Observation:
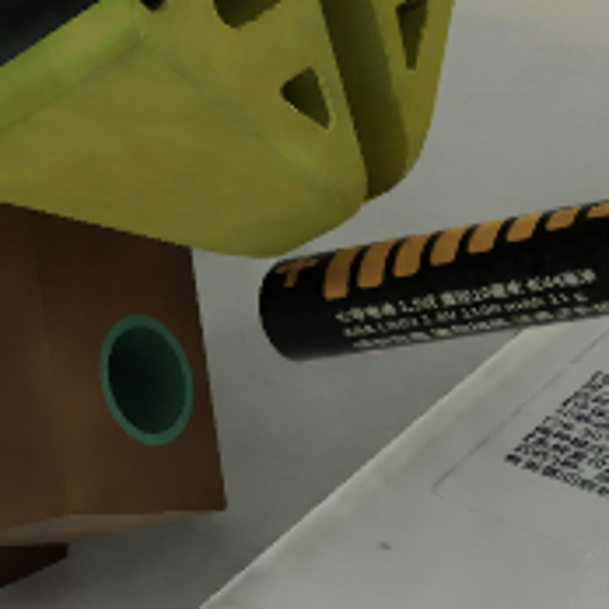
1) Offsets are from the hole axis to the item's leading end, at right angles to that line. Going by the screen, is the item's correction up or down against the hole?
The correction is down on the screen.
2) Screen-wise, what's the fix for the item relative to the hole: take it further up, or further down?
Take it further down on the screen.
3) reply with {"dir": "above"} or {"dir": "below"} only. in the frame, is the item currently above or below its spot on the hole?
{"dir": "above"}
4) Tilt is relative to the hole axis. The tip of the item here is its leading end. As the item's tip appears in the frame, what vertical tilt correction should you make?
Tip tilted down
